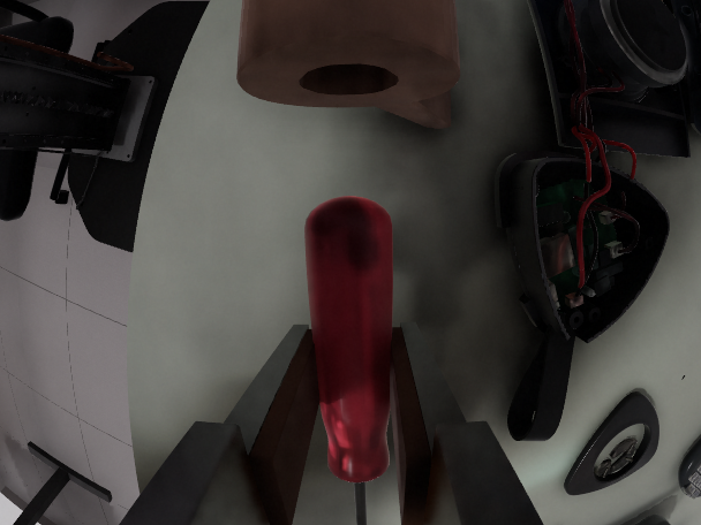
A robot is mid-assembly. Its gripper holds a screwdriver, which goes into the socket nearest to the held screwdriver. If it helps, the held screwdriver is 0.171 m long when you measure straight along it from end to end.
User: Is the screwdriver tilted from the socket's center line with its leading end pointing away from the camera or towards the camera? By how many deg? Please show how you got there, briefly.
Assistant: Leading end at [347, 195]
50 mm back along its center line: [355, 410]
If it were straight, that would be at [353, 408]
The difference has a component of 1.1 px towards the camera
At about 2.31 px/mm, that's 1.1 / 2.31 = 0.5 mm
Its rear end leans asin(0.5 / 50) = 1° that way, so its leading end points away from the camera
So: 1 degree away
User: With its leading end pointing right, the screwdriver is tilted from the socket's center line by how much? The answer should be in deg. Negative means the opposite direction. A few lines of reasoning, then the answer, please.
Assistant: Leading end at [347, 195]
50 mm back along its center line: [355, 410]
If it were straight, that would be at [353, 408]
The difference has a component of 1.2 px right
At about 4.04 px/mm, that's 1.2 / 4.04 = 0.3 mm
Its rear end leans asin(0.3 / 50) = 0° that way
So: 0
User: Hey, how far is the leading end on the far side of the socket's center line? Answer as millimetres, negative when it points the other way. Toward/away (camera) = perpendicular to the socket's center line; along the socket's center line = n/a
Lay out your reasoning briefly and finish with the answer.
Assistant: Leading end at [347, 195], socket at [348, 81]
Gap along the axis ≈ 25.3 mm
Pushed straight in, it lands at [346, 77]
Its miss has a component of 3.5 px towards the camera
Scale that way ≈ 1.54 px/mm
Offset = 3.5 / 1.54 = 2.3 mm
So: -2.3
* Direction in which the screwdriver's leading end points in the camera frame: [-0.02, -0.94, -0.35]
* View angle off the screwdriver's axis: 89 degrees
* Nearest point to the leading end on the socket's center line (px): [349, 196]
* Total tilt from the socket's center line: 1 degree
